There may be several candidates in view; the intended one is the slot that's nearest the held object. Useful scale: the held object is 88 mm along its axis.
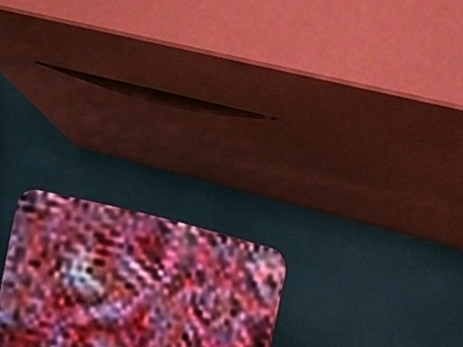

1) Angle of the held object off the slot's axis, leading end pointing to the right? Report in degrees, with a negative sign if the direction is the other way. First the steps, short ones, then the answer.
Leading end at (154, 217)
20 mm back along its center line: (133, 323)
If it were straight, that would be at (114, 319)
The difference has a component of 20.5 px to the right
At about 5.48 px/mm, that's 20.5 / 5.48 = 3.7 mm
Its tail end leans asin(3.7 / 20) = 11° that way, so its leading end points to the left
So: -11
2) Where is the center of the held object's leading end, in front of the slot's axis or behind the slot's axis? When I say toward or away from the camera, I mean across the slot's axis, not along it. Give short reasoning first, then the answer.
Leading end at (154, 217), slot at (159, 97)
Gap along the axis ≈ 27.2 mm
Pushed straight in, it lands at (205, 88)
Its miss has a component of 25.9 px toward the viewer
Scale that way ≈ 1.52 px/mm
Offset = 25.9 / 1.52 = 17.0 mm
So: in front
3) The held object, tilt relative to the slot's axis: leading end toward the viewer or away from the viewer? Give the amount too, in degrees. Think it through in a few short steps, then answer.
If it were straight, the held object would be seen about 78° from end-on
It's seen about 96° from end-on
Its tail end leans 96 - 78 = 18° away from the viewer, so its leading end points toward the viewer
So: toward, 18°
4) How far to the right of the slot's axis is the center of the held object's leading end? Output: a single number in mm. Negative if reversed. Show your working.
Leading end at (154, 217), slot at (159, 97)
Gap along the axis ≈ 27.2 mm
Pushed straight in, it lands at (205, 88)
Its miss has a component of 38.9 px to the right
Scale that way ≈ 5.02 px/mm
Offset = 38.9 / 5.02 = 7.7 mm
So: 7.7
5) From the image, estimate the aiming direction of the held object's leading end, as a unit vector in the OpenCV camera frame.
[0.19, -0.98, 0.01]
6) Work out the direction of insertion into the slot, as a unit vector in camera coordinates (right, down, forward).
[0.35, -0.88, 0.31]
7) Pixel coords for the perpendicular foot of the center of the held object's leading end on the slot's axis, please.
(110, 218)
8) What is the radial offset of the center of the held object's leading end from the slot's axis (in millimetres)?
18.7 mm
